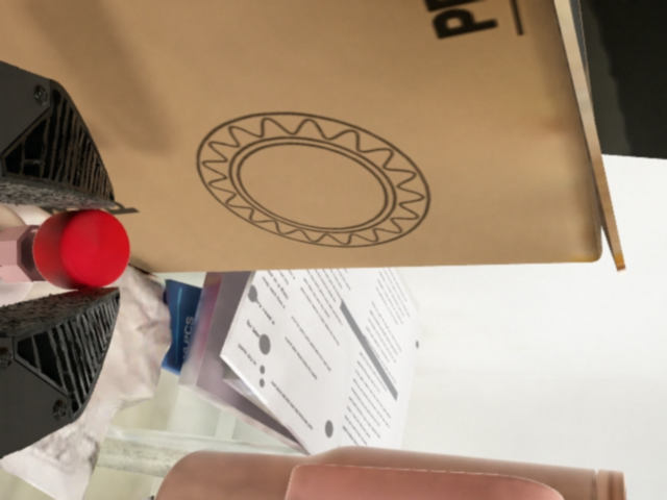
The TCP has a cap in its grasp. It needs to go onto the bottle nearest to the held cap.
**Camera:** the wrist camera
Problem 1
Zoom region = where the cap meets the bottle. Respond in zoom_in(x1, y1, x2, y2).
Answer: zoom_in(0, 180, 170, 350)
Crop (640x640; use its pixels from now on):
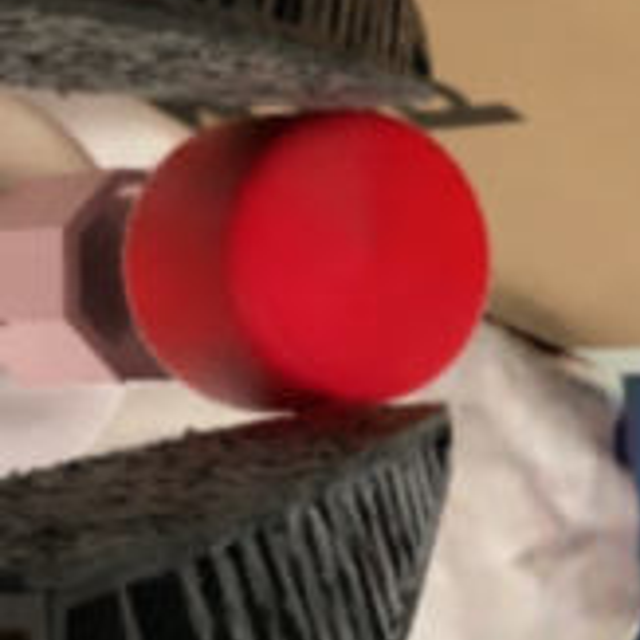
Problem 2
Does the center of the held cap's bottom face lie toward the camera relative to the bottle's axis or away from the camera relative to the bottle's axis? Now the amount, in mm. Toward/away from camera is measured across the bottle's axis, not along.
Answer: 0 mm
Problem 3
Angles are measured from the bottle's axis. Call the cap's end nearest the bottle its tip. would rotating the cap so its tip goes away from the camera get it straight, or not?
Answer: no
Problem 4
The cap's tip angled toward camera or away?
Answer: away
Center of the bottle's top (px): (159,274)
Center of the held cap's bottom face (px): (258,265)
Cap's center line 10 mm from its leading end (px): (331,259)
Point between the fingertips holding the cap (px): (389,255)
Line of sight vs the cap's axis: 32.0°
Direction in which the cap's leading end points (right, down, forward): [-0.82, 0.05, 0.57]
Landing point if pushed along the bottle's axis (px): (162,273)
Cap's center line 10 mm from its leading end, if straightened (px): (349,258)
